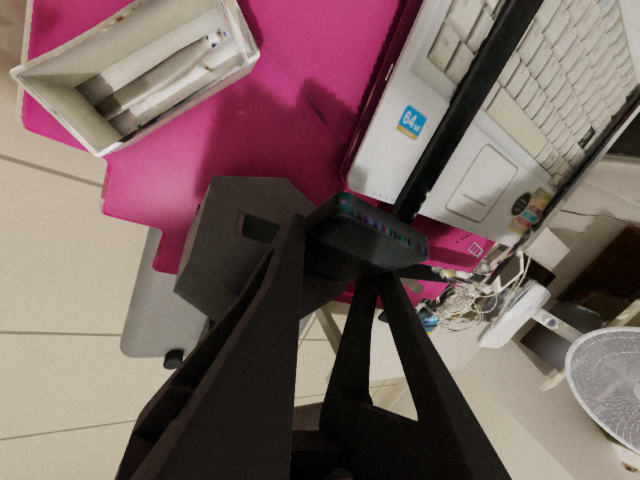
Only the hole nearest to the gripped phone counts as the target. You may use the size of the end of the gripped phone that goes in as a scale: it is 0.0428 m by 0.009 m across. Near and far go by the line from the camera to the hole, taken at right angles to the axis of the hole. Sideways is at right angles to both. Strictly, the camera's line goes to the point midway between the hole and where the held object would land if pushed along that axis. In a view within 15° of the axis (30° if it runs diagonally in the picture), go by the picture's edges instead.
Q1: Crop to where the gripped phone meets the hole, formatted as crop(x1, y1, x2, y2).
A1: crop(230, 110, 460, 340)
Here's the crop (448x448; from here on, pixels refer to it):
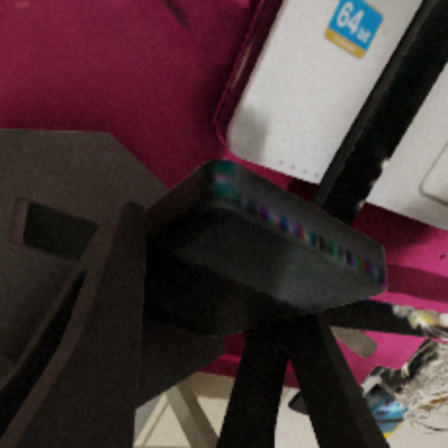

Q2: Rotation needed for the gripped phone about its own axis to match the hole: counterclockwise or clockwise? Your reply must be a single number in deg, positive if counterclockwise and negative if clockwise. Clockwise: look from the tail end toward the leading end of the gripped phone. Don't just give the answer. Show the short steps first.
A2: Across its leading end, its midline runs from [150, 319] to [155, 288]
Matched to the hole, that would run from [151, 320] to [153, 287]
So it's rolled about 6° clockwise
=> 6

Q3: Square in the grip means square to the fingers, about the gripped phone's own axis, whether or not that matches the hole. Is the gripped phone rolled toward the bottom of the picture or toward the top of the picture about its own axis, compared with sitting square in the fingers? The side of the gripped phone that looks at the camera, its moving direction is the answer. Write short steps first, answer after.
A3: Across its leading end, its midline runs from [150, 319] to [155, 288]
Square in the fingers, that would run from [149, 319] to [155, 288]
So it's rolled about 2° toward the bottom of the picture
=> Down

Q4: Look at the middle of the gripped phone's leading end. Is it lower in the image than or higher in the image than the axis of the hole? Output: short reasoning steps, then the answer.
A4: Leading end at [152, 303], hole at [107, 248]
Gap along the axis ≈ 5.2 mm
Pushed straight in, it lands at [141, 311]
Its miss has a component of 70.2 px toward the bottom of the picture
Scale that way ≈ 3.62 px/mm
Offset = 70.2 / 3.62 = 19.4 mm
=> Lower

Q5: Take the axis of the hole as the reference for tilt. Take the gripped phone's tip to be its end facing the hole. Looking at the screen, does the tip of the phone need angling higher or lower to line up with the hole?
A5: Lower

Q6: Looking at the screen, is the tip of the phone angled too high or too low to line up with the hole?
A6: Too high

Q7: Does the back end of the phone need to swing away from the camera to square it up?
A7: Yes

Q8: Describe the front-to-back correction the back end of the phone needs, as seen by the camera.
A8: Leaning away from the camera
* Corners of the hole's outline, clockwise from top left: [28, 201], [172, 252], [175, 288], [21, 243]
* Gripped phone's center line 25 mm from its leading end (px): [209, 277]
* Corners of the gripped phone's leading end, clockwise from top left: [85, 263], [214, 309], [212, 339], [77, 296]
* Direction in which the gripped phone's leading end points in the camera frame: [-0.54, 0.32, 0.78]
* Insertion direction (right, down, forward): [-0.60, 0.46, 0.65]
